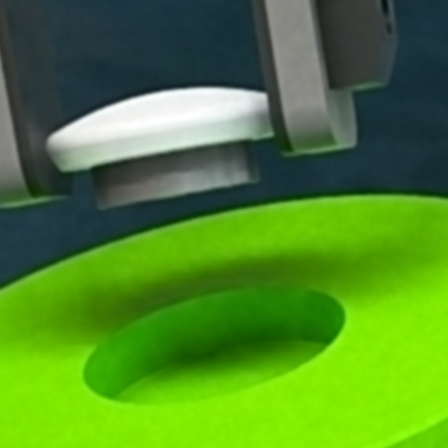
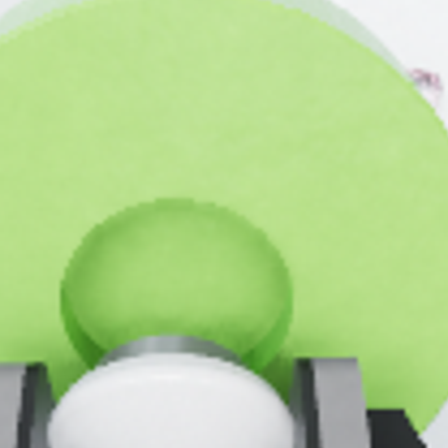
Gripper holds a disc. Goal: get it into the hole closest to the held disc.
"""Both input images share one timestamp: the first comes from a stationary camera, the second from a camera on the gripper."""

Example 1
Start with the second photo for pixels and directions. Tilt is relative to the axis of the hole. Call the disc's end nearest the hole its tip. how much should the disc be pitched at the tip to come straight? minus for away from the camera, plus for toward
-21.2°

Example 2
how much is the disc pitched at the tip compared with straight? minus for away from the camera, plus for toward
+21.2°

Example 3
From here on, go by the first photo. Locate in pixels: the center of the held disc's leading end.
(178, 194)

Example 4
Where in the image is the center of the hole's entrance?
(214, 344)

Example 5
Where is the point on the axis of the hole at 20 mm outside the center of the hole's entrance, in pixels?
(175, 189)

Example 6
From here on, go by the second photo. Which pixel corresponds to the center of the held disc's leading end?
(172, 383)

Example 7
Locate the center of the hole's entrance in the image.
(176, 306)

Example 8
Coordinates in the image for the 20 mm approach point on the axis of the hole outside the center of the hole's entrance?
(175, 389)

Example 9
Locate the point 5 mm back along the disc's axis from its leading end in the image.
(171, 419)

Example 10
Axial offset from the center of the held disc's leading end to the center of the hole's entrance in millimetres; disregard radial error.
19.5 mm

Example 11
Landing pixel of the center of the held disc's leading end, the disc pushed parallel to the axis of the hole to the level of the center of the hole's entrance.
(173, 303)

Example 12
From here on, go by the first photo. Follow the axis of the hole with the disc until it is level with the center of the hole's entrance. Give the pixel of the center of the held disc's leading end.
(217, 345)

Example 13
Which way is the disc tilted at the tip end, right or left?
Left

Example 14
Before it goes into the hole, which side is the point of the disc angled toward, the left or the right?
It's angled toward the left.

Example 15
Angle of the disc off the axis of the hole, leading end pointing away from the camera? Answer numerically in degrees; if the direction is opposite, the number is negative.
-20.8

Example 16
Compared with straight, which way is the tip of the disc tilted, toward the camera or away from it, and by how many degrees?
Toward the camera, 20.8°
